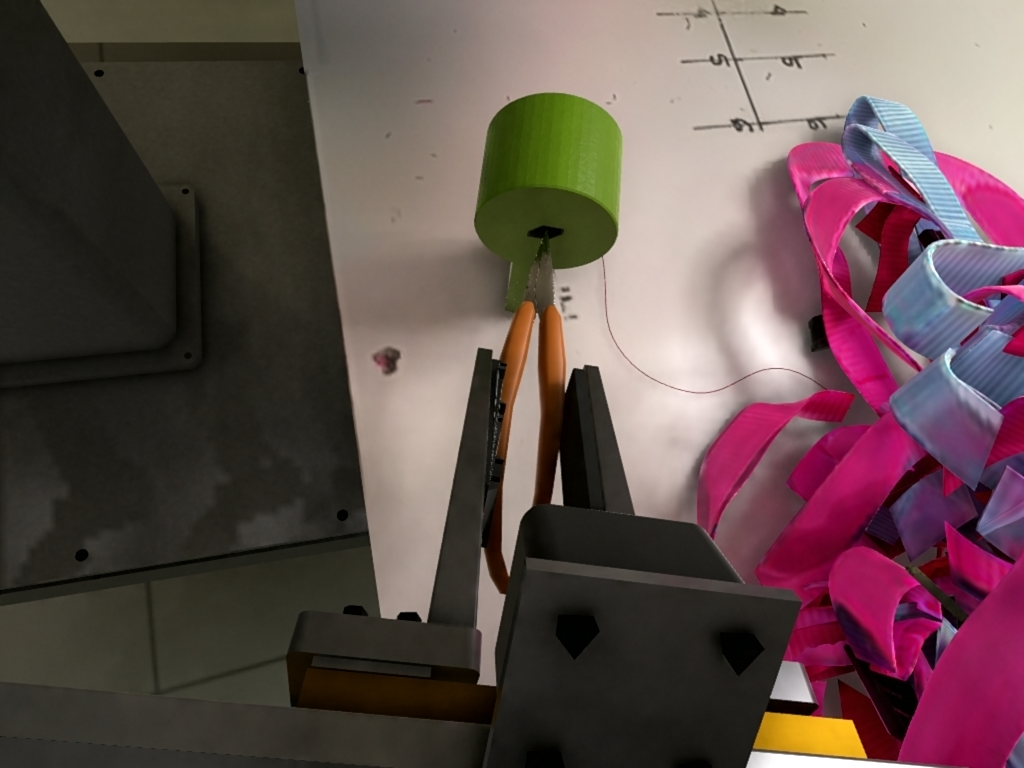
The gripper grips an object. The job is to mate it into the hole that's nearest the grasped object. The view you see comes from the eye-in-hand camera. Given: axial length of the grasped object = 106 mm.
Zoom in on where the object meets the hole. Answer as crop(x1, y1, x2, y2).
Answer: crop(490, 200, 610, 320)
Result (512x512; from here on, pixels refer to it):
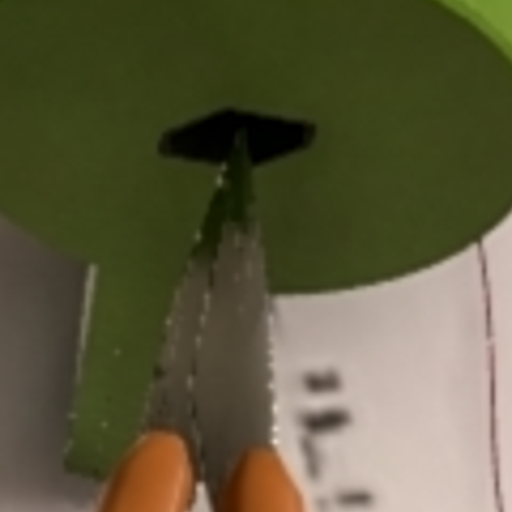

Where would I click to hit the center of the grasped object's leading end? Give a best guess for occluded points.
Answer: [240, 125]

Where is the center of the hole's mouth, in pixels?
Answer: [236, 139]

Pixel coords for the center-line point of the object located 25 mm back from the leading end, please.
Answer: [208, 440]

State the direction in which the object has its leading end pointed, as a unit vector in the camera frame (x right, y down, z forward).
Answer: [0.11, -0.94, 0.32]

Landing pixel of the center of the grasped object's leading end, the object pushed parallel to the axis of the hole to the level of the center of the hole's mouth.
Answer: [242, 114]

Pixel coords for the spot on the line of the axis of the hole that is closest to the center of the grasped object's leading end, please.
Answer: [235, 151]

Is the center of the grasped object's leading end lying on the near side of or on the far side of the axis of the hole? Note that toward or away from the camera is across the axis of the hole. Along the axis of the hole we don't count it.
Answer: near side

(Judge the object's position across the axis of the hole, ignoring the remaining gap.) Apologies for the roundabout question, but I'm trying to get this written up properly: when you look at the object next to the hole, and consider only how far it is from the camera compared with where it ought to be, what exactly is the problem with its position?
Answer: It's too close to the camera

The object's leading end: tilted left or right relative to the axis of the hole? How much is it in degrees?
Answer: right, 0.2 deg
